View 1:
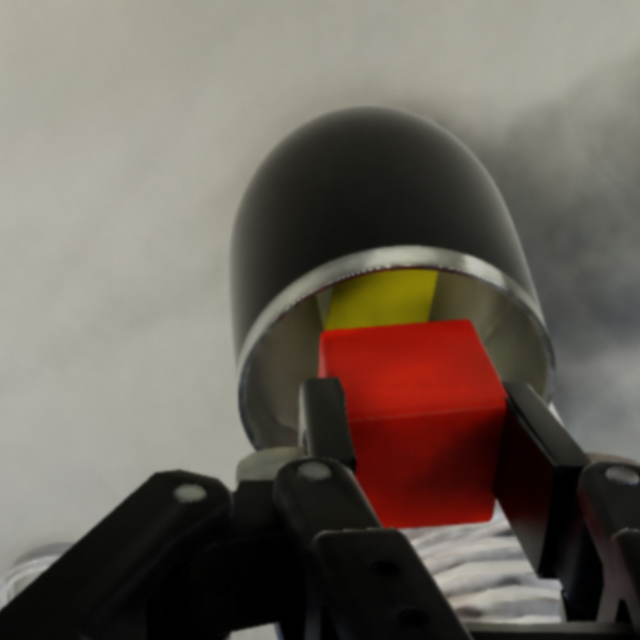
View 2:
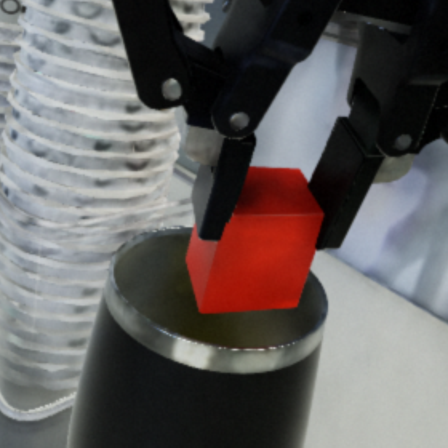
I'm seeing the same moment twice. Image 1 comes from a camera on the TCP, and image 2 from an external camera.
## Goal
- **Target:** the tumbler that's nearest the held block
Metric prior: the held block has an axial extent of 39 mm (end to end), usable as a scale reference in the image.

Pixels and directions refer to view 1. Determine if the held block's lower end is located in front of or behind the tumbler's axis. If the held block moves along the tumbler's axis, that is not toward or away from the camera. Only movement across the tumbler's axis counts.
in front
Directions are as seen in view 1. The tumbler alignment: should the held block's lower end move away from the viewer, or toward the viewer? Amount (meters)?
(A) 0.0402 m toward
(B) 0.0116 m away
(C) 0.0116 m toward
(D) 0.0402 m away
B
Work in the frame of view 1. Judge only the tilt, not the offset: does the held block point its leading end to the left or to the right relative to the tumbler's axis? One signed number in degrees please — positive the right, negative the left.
-0.7
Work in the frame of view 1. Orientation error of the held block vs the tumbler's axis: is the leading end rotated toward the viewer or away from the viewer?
away
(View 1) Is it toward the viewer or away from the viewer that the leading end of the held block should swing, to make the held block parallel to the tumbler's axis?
toward
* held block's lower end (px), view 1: (390, 374)
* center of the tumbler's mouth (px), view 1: (396, 397)
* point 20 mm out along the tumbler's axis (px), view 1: (407, 454)
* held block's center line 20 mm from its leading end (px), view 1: (402, 427)
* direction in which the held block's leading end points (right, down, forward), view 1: [-0.01, -0.53, 0.85]
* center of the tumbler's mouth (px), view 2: (219, 277)
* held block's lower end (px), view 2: (239, 283)
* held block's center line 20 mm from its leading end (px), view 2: (252, 232)
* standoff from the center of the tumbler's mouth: 0.0047 m
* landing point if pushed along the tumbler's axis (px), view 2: (236, 296)
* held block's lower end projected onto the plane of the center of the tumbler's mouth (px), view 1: (387, 361)
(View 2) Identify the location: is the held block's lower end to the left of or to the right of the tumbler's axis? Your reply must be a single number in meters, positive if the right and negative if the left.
+0.0071
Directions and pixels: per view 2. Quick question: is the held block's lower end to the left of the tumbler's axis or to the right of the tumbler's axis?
right
